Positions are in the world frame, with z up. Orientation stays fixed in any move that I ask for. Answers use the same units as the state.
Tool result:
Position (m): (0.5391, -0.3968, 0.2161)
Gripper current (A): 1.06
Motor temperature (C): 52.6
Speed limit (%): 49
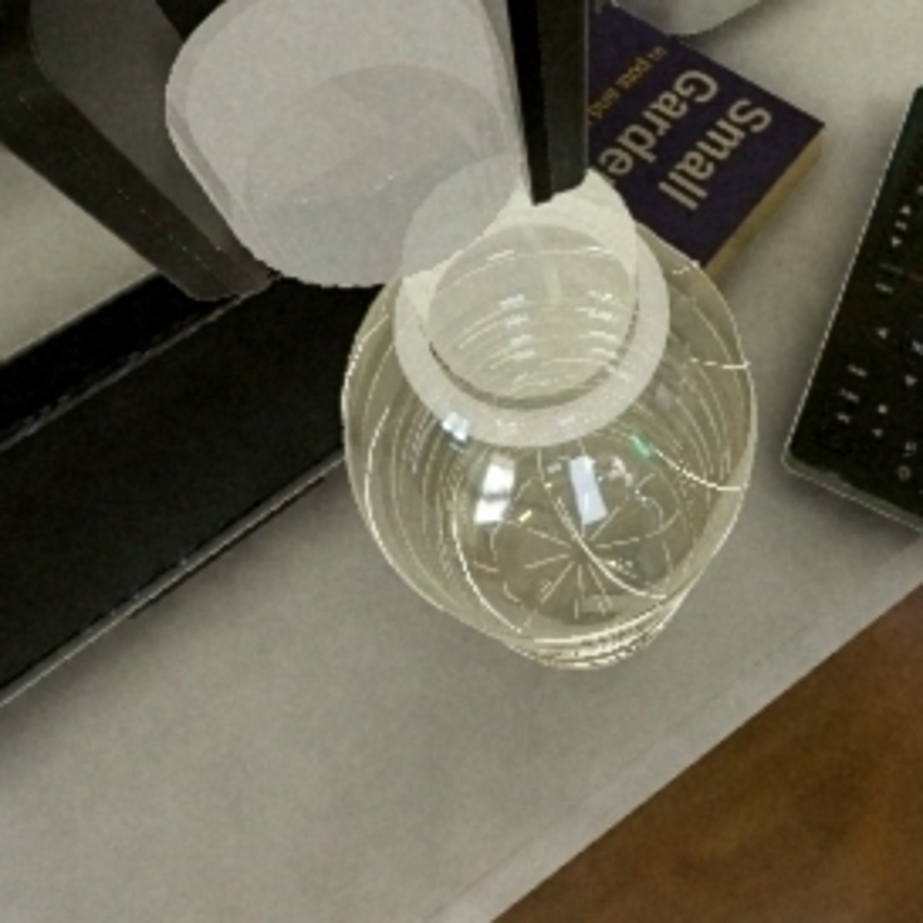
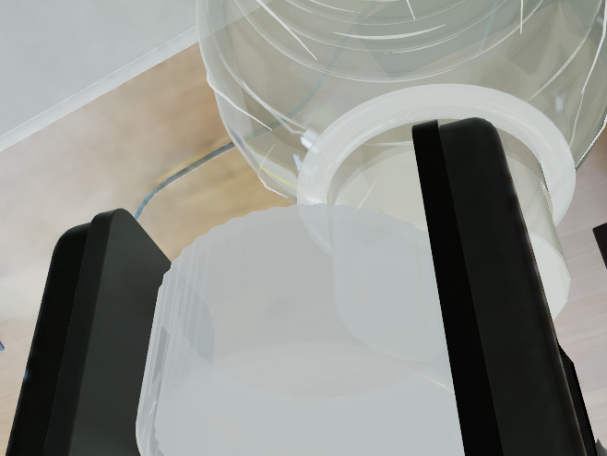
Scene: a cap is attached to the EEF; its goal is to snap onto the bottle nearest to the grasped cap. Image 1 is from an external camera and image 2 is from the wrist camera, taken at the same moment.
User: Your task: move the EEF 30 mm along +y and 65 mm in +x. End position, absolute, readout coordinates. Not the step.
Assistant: (0.6041, -0.3668, 0.2161)

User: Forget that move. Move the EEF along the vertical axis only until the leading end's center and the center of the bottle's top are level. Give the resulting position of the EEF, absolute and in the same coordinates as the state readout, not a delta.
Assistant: (0.5391, -0.3968, 0.2093)
